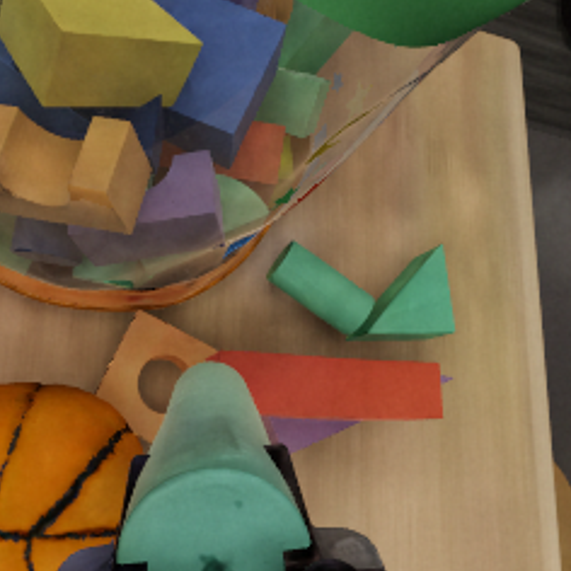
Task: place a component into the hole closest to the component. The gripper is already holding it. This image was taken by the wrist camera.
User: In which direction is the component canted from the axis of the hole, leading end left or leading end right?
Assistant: right
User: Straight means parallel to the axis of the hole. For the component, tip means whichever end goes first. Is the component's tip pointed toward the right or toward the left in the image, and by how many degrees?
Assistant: Toward the right, 15°
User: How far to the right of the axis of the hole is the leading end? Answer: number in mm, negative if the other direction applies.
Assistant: 4.5
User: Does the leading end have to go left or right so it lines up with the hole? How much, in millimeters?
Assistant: left, 4.5 mm
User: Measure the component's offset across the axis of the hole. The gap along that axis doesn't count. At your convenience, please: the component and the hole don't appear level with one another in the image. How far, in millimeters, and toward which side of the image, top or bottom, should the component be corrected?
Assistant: Toward the top, 16.4 mm
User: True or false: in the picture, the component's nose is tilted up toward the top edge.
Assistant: True
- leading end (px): [211, 399]
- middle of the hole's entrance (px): [166, 383]
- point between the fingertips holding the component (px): [211, 475]
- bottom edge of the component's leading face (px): [211, 436]
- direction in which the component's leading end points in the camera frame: [0.00, -0.07, 1.00]
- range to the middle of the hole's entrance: 34.8 cm
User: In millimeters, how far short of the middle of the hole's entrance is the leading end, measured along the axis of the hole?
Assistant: Can't tell exactly from nearly end-on: probably 77 to 113 mm. A side view would settle it.
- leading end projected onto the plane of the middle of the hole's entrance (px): [172, 408]
